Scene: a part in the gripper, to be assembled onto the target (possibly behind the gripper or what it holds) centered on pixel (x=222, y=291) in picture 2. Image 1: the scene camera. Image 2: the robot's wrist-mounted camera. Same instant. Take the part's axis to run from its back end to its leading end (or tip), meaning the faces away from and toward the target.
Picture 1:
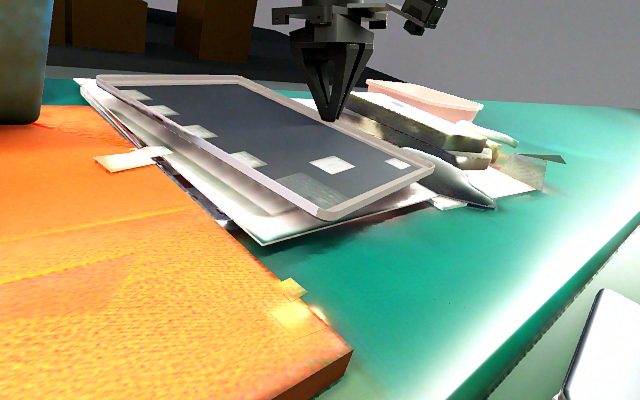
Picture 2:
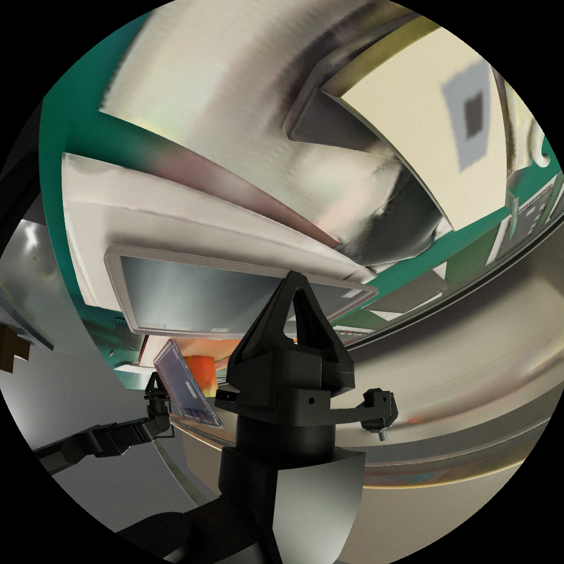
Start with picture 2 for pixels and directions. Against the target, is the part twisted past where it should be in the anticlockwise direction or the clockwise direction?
anticlockwise
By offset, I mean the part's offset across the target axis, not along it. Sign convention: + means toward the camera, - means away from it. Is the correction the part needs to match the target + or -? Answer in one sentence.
The correction is +.
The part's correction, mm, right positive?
-22.5 mm
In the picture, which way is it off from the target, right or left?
right
